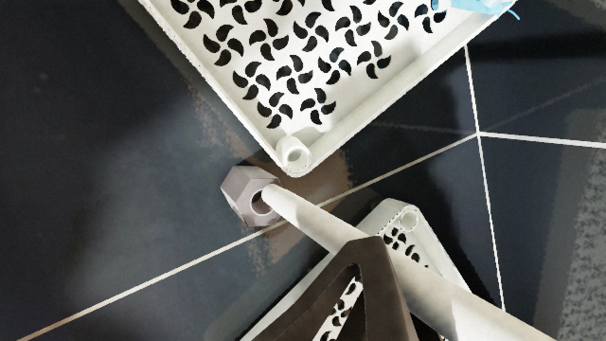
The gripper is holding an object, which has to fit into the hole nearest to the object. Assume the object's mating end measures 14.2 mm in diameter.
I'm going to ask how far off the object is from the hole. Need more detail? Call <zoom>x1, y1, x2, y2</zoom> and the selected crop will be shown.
<zoom>230, 150, 330, 250</zoom>
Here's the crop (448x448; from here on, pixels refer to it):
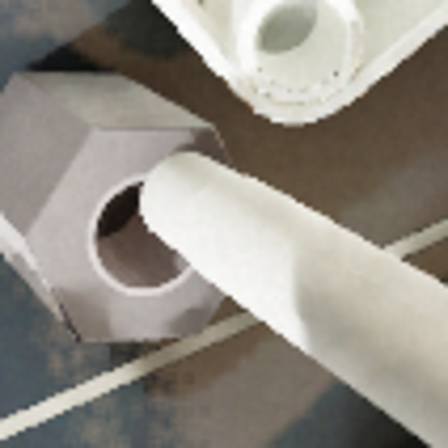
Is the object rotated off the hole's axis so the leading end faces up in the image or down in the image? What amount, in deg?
up, 1.7°
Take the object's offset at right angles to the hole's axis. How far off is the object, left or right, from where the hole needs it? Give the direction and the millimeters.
5 mm right
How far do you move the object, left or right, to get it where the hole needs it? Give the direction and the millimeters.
5 mm left
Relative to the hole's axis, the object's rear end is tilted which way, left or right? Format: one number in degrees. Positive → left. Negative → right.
-3.6
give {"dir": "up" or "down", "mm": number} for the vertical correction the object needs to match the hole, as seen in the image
{"dir": "down", "mm": 5}
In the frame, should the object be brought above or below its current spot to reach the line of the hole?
Below
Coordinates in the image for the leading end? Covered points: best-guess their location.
[181, 195]
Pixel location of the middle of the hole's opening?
[148, 234]
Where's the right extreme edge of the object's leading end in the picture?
[223, 190]
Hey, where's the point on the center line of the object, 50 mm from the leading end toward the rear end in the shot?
[348, 304]
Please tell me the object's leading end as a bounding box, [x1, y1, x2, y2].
[138, 151, 223, 239]
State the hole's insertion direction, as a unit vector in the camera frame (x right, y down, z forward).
[-0.40, -0.17, 0.90]
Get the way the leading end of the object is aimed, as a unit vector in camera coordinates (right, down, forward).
[-0.45, -0.19, 0.87]
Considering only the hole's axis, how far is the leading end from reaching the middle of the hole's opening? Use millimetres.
1 mm
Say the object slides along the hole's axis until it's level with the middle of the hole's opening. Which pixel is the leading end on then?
[179, 194]
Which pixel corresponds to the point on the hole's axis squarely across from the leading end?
[150, 236]
